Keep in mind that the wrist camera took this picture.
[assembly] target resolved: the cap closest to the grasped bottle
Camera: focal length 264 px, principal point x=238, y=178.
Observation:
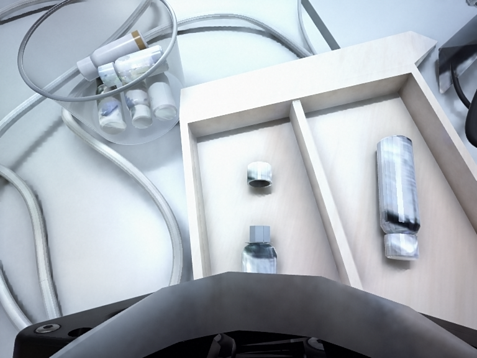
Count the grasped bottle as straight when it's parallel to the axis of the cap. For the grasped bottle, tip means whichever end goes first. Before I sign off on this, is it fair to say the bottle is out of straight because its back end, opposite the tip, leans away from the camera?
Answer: Yes
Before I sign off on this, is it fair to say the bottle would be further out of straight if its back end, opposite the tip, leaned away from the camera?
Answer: Yes
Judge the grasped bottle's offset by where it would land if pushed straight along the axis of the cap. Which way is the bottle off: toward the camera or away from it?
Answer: Toward the camera, 9.0 mm.
